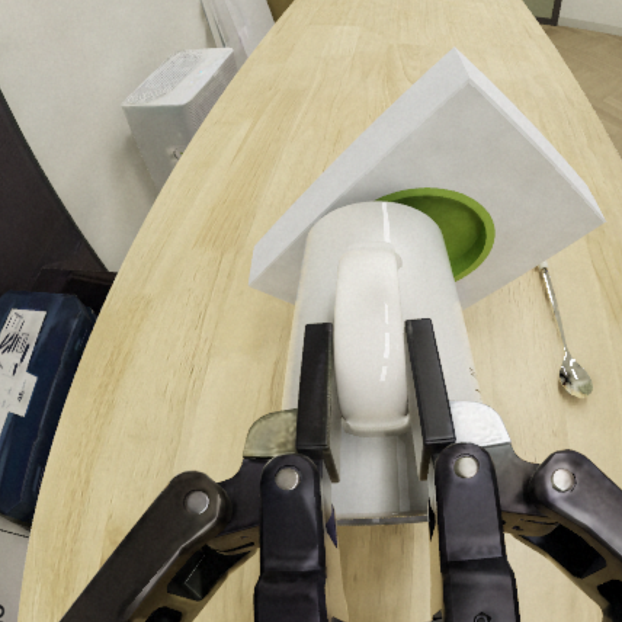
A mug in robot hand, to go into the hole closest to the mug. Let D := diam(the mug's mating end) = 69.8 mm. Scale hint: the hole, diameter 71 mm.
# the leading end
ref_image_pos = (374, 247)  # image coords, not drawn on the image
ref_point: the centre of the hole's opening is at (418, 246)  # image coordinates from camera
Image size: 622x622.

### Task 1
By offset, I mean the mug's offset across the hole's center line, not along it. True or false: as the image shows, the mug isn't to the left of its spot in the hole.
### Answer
False

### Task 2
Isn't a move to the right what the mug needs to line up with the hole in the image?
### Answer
Yes

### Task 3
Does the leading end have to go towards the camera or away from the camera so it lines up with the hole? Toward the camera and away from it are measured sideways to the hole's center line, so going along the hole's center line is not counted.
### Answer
Away

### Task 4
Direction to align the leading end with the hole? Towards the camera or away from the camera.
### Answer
Away

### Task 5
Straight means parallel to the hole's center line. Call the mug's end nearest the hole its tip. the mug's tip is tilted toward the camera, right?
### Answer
yes

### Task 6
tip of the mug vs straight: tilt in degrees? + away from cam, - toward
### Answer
-2°

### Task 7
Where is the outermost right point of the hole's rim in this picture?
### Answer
(486, 239)

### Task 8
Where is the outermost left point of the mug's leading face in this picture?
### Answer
(307, 253)

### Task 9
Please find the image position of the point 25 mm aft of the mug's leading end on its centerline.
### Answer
(376, 289)

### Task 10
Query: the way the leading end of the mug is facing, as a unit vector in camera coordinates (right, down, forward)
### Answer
[-0.06, -0.80, 0.60]

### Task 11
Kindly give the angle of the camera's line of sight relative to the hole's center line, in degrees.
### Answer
50

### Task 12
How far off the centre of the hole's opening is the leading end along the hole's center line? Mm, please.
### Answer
2.2 mm

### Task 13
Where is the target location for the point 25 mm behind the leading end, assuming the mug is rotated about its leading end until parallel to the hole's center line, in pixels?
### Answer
(377, 288)

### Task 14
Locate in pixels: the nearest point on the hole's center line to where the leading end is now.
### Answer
(418, 250)

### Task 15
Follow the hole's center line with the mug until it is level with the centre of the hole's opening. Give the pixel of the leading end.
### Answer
(374, 243)

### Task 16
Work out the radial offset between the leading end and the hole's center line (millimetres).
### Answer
22.6
